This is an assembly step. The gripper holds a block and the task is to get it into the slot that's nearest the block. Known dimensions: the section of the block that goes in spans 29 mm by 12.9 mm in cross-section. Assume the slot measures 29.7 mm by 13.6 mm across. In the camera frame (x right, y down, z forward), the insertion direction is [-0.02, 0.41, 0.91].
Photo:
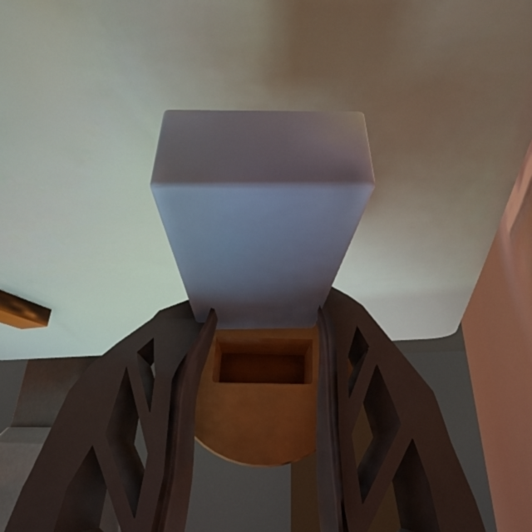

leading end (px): (257, 307)
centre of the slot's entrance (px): (263, 360)
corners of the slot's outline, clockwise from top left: (215, 336), (312, 339), (313, 385), (212, 382)
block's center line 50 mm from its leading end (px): (262, 179)
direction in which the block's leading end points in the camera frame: [-0.03, 0.47, 0.88]
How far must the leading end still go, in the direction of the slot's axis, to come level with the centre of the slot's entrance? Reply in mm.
Can't tell exactly when looking along the axis: probably 19 to 33 mm. A look from the side would settle it.
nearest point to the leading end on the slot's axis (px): (265, 340)
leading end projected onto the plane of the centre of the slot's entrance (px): (256, 333)
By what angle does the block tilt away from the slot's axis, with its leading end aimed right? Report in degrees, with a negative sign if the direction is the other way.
-1
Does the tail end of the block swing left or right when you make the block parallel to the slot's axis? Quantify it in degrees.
left, 1°
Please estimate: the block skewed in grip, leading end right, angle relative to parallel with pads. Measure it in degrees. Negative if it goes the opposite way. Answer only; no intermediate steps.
-1
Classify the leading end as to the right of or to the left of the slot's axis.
left
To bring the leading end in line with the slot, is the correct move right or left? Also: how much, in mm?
right, 2 mm
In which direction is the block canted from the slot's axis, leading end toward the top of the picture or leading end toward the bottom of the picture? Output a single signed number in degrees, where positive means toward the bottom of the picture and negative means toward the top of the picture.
4
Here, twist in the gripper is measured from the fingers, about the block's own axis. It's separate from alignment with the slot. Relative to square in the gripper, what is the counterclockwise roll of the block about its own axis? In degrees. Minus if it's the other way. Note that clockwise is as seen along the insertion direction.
2
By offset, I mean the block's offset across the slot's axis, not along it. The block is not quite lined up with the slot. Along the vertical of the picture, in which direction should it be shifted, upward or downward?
Downward
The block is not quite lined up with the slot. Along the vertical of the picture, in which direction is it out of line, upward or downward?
Upward
